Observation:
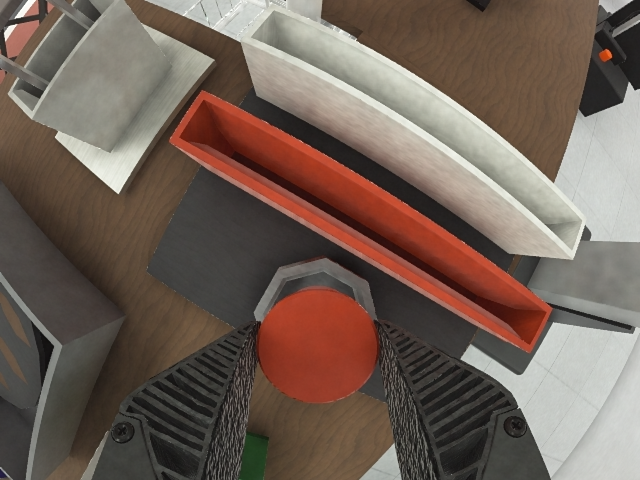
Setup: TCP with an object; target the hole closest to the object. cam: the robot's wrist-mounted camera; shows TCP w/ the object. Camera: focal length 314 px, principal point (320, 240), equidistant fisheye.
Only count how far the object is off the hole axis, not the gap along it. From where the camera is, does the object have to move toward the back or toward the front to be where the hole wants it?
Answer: back

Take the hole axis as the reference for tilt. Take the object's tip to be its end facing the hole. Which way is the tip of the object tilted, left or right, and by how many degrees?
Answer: Right, 3 degrees

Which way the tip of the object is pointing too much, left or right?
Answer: It points too much to the right.

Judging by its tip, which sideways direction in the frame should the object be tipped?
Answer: Left
